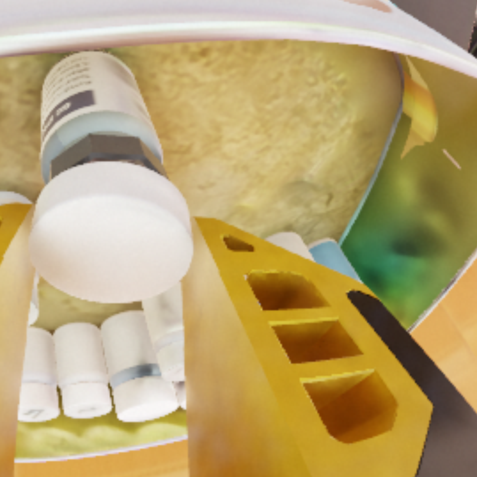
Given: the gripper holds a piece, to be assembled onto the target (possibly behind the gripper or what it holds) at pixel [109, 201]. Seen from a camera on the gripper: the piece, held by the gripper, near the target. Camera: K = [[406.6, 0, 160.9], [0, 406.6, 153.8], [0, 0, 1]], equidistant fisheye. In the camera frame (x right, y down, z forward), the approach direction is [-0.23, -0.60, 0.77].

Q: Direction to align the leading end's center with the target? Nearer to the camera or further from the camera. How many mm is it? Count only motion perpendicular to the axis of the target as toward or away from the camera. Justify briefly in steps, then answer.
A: Leading end at [111, 221], target at [109, 201]
Gap along the axis ≈ 3.9 mm
Pushed straight on, it lands at [109, 208]
Its miss has a component of 7.1 px further from the camera
Scale that way ≈ 3.24 px/mm
Offset = 7.1 / 3.24 = 2.2 mm
Answer: nearer, 2.2 mm

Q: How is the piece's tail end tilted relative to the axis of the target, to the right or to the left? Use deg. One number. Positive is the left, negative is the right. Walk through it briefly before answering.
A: Leading end at [111, 221]
10 mm back along its center line: [110, 257]
If it were straight, that would be at [119, 257]
The difference has a component of 8.7 px to the left
At about 5.04 px/mm, that's 8.7 / 5.04 = 1.7 mm
Its tail end leans asin(1.7 / 10) = 10° that way, so its leading end points to the right
Answer: +10

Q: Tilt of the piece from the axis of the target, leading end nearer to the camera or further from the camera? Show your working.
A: If it were straight, the piece would be seen about 47° from end-on
It's seen about 46° from end-on
Its tail end leans 47 - 46 = 1° nearer to the camera, so its leading end points further from the camera
Answer: further
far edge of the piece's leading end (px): [121, 267]
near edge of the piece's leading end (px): [100, 159]
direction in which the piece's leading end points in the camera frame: [-0.06, -0.59, 0.80]
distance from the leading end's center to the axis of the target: 2.2 mm
